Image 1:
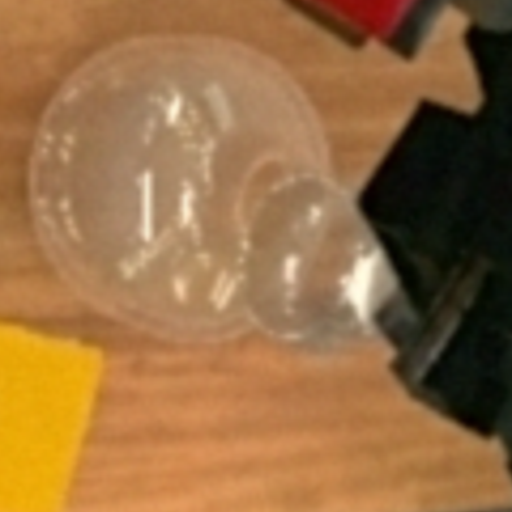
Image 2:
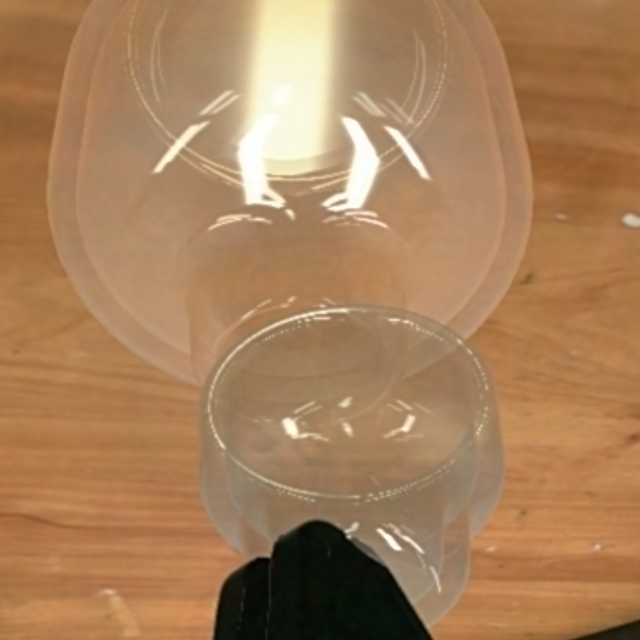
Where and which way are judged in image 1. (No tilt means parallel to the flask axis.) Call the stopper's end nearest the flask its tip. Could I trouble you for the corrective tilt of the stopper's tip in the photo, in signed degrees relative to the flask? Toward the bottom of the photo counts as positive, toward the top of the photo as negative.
+3°

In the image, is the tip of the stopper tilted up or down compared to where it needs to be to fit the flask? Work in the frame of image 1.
up

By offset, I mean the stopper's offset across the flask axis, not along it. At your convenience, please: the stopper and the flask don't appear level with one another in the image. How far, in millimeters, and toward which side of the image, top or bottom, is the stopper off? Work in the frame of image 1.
Toward the bottom, 9.7 mm

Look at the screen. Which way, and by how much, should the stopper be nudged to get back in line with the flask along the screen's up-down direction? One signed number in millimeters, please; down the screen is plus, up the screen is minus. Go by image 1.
-9.7 mm

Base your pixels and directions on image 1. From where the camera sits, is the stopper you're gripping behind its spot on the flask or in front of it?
In front

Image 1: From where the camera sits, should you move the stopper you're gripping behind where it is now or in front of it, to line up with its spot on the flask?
Behind

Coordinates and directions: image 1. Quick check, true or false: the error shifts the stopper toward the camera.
True
